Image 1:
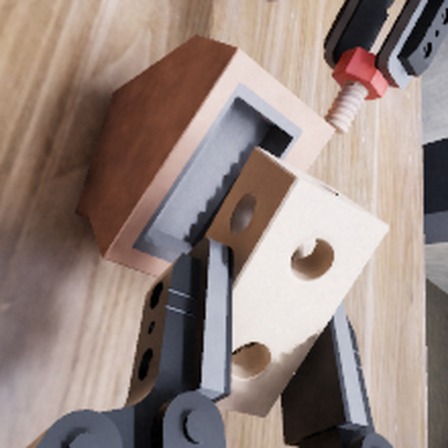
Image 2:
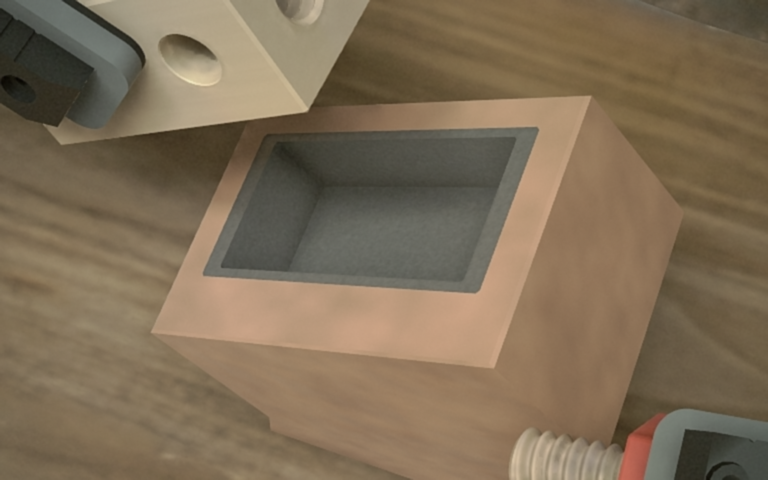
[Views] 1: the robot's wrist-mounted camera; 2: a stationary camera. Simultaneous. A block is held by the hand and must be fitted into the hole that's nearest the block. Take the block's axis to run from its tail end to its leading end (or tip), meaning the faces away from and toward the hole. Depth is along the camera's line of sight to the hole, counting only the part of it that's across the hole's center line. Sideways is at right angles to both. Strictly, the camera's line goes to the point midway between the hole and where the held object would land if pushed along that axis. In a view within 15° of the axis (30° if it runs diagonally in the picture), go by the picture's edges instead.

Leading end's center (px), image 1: (244, 255)
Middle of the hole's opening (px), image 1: (220, 187)
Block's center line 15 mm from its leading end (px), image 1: (260, 281)
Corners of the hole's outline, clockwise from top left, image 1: (237, 95), (294, 137), (206, 265), (142, 240)
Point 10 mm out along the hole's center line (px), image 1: (231, 198)
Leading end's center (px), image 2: (212, 73)
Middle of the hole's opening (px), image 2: (361, 205)
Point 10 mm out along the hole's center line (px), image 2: (331, 178)
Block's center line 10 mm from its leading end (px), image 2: (181, 32)
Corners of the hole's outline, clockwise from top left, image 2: (275, 141), (517, 136), (462, 282), (219, 267)
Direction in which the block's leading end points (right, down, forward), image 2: [0.49, 0.65, 0.58]
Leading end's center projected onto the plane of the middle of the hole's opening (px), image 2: (335, 187)
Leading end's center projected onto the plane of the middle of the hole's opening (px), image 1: (199, 202)

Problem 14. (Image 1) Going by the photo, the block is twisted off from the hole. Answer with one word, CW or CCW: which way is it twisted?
CCW

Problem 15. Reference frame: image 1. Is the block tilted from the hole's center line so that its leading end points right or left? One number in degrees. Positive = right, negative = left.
3.6

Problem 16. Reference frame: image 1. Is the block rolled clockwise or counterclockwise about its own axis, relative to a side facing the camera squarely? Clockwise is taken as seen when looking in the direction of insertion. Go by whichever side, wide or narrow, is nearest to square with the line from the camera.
Counterclockwise

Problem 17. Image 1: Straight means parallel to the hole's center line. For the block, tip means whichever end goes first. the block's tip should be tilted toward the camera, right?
yes

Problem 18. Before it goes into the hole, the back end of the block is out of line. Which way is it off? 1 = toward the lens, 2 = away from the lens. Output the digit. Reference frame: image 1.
1

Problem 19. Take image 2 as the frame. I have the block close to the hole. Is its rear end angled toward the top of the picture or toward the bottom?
Top

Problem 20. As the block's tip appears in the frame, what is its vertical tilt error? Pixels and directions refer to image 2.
Tip tilted down
